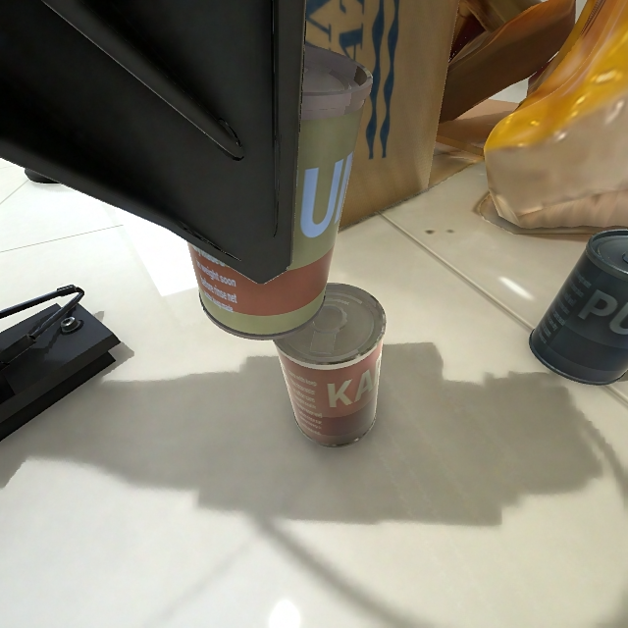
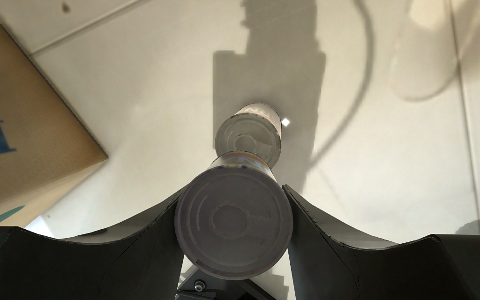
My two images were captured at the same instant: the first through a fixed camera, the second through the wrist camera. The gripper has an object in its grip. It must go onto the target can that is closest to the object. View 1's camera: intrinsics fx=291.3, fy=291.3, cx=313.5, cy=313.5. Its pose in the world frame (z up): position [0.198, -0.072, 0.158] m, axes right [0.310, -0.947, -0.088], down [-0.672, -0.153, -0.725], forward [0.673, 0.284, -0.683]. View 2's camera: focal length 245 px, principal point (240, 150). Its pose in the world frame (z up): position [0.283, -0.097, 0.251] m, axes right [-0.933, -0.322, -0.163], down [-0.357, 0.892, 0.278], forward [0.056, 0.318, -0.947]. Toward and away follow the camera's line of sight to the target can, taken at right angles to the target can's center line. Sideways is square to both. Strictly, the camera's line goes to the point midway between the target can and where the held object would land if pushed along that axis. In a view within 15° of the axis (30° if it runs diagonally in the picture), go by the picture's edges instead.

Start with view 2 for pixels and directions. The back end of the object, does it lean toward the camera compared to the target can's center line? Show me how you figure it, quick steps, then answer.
Leading end at (239, 184)
50 mm back along its center line: (236, 204)
If it were straight, that would be at (225, 220)
The difference has a component of 18.4 px toward the camera
At about 1.53 px/mm, that's 18.4 / 1.53 = 12.0 mm
Its back end leans asin(12.0 / 50) = 14° that way, so its leading end points away from the camera
Answer: yes
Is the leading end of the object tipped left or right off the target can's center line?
left
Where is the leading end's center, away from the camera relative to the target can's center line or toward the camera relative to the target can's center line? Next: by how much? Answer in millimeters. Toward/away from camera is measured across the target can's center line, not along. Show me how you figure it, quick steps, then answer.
View 2: leading end at (239, 184), target can at (247, 146)
View 1: leading end at (264, 289), target can at (326, 317)
Let g be the gap along the axis, d the offset away from view 2's camera, and s the offset to the right in view 2
s ≈ 6.6 mm
In view 2 it looks 28.9 mm out along the axis: 0.3 g + 0.95 d - 0.05 s = 28.9
In view 1 it looks 14.2 mm out along the axis: 0.72 g + 0.27 d - 0.64 s = 14.2
Solving: g = 15.9 mm, d = 25.7 mm
Answer: away, 25.7 mm
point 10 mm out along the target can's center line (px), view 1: (325, 301)
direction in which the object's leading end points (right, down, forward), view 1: [-0.12, 0.63, 0.77]
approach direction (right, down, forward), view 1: [0.09, 0.72, 0.68]
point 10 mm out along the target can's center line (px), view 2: (245, 149)
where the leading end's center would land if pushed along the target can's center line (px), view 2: (242, 176)
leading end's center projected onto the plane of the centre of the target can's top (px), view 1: (271, 316)
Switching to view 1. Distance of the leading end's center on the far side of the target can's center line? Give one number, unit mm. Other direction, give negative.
7.3
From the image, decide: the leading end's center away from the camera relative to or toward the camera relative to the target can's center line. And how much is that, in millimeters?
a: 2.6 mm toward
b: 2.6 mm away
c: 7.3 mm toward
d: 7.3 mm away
d
